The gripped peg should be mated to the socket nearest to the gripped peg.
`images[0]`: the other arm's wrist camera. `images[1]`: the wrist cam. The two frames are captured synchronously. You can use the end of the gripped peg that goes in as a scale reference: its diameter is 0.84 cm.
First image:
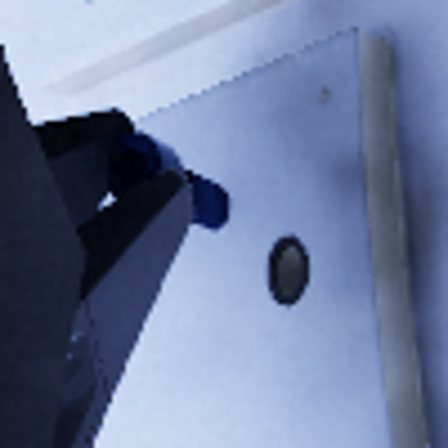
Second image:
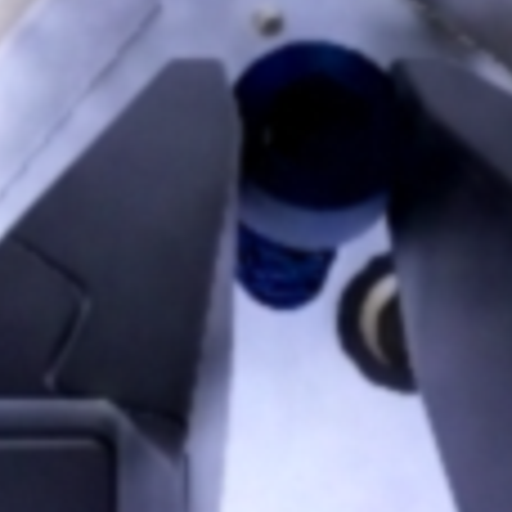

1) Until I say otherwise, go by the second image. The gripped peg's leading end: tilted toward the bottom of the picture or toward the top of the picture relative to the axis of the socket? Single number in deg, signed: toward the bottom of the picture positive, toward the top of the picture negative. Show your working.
Leading end at [279, 263]
20 mm back along its center line: [302, 175]
If it were straight, that would be at [221, 225]
The difference has a component of 48.9 px toward the top of the picture
At about 13.82 px/mm, that's 48.9 / 13.82 = 3.5 mm
Its tail end leans asin(3.5 / 20) = 10° that way, so its leading end points toward the bottom of the picture
So: 10

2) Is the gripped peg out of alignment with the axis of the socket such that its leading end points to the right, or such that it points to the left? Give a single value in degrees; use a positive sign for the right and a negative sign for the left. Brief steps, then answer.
Leading end at [279, 263]
20 mm back along its center line: [302, 175]
If it were straight, that would be at [221, 225]
The difference has a component of 78.3 px to the right
At about 13.53 px/mm, that's 78.3 / 13.53 = 5.8 mm
Its tail end leans asin(5.8 / 20) = 17° that way, so its leading end points to the left
So: -17

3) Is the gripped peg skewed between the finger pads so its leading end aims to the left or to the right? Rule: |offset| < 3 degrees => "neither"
neither

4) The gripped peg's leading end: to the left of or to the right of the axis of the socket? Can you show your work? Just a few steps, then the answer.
Leading end at [279, 263], socket at [407, 320]
Gap along the axis ≈ 15.3 mm
Pushed straight in, it lands at [313, 286]
Its miss has a component of 92.3 px to the left
Scale that way ≈ 10.81 px/mm
Offset = 92.3 / 10.81 = 8.5 mm
So: left

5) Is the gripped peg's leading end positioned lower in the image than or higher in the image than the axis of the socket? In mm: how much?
higher, 3.3 mm

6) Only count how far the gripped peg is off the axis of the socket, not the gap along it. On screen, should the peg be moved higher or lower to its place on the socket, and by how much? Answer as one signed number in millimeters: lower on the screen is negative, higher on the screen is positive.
-3.3 mm
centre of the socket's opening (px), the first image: [287, 270]
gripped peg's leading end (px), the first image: [213, 206]
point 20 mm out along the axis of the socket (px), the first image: [207, 245]
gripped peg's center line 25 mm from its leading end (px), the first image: [142, 175]
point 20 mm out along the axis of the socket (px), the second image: [374, 293]
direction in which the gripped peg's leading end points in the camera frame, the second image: [-0.01, 0.51, 0.86]
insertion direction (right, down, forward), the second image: [0.28, 0.34, 0.90]
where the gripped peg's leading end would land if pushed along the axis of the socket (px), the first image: [273, 227]
